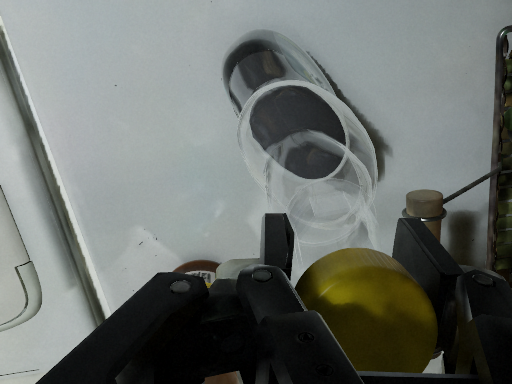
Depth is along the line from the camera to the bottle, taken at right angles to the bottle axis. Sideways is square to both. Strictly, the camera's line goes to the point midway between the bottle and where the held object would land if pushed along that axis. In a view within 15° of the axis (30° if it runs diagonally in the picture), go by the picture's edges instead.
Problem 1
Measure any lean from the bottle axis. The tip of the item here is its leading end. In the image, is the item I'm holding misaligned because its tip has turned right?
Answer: No

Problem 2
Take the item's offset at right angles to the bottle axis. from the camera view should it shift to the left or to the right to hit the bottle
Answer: to the right

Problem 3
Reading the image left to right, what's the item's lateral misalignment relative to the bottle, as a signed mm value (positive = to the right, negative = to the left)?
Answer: -1.7 mm

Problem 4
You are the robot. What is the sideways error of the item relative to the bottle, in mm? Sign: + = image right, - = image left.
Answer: -1.7 mm

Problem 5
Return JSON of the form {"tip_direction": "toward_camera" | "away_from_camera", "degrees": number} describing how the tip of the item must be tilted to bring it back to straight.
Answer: {"tip_direction": "toward_camera", "degrees": 13}

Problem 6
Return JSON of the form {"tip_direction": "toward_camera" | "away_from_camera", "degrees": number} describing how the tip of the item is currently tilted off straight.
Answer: {"tip_direction": "away_from_camera", "degrees": 13}

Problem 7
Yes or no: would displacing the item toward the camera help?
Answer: Yes

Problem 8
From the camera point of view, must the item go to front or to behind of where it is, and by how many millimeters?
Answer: To front, 0.8 mm
